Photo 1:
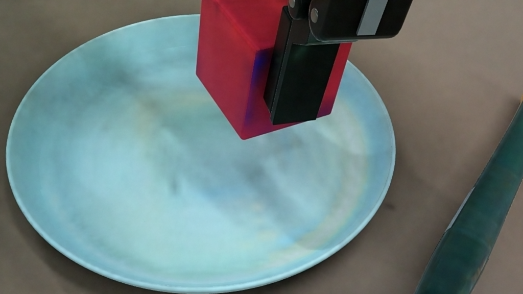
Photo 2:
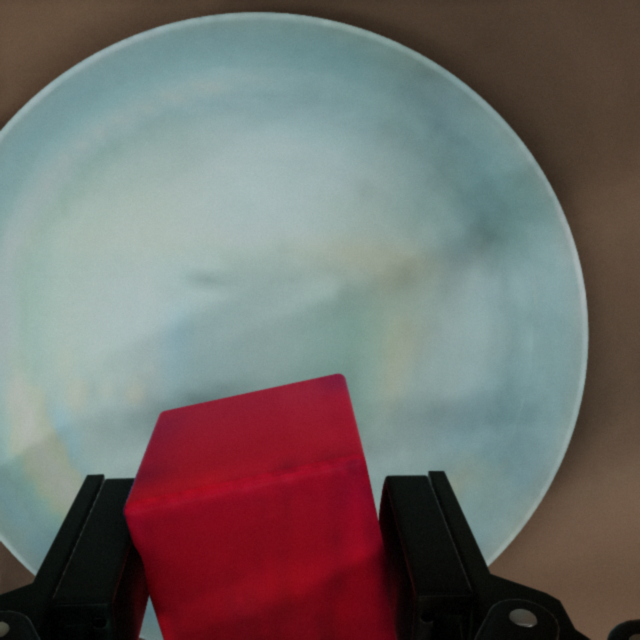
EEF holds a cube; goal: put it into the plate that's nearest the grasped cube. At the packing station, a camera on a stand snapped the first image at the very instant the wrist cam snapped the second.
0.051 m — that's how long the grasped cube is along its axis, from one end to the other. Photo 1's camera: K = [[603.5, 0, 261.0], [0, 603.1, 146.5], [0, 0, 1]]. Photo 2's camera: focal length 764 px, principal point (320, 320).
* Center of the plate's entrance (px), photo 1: (205, 122)
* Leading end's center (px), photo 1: (262, 94)
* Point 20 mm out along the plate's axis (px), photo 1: (204, 91)
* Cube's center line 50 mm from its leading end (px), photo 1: (278, 6)
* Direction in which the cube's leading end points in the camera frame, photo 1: [-0.14, 0.69, 0.71]
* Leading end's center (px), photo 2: (271, 473)
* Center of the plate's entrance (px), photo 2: (266, 361)
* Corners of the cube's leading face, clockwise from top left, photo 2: (158, 410), (343, 370), (378, 531), (204, 569)
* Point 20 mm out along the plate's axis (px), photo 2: (267, 380)
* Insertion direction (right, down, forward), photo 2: [-0.07, -0.18, 0.98]
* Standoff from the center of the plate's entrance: 11 mm
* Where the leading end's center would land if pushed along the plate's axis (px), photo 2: (271, 458)
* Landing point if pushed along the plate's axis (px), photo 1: (261, 111)
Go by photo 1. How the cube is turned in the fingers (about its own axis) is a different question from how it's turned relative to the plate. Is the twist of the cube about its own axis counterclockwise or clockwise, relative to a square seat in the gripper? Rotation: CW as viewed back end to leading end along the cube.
Counterclockwise
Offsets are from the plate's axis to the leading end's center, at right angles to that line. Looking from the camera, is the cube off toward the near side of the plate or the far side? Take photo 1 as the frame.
Far side
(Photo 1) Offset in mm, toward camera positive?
-9 mm
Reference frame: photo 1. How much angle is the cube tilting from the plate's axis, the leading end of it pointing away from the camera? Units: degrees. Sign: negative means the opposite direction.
0
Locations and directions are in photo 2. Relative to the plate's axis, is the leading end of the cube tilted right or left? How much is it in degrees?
Right, 1 degree
